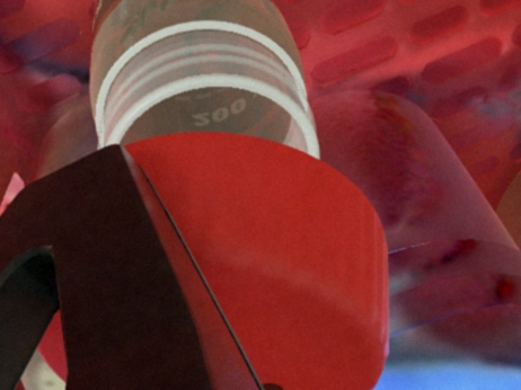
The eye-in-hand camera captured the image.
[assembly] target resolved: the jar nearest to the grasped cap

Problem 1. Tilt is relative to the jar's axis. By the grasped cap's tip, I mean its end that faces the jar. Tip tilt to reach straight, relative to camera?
5.5° away from the camera.
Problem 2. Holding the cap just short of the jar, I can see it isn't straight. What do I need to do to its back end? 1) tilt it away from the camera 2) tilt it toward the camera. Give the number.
2
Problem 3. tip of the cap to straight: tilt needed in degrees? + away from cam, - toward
+5.5°
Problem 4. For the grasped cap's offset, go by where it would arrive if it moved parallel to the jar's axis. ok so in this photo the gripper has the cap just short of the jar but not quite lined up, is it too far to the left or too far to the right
too far to the left
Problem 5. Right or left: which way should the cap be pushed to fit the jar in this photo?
It should be pushed to the right.
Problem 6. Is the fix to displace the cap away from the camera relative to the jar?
Yes
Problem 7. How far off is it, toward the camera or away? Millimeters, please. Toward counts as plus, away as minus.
+3 mm
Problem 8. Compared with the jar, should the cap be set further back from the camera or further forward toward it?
Further back
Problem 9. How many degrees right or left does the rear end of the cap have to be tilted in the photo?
13.1° right.
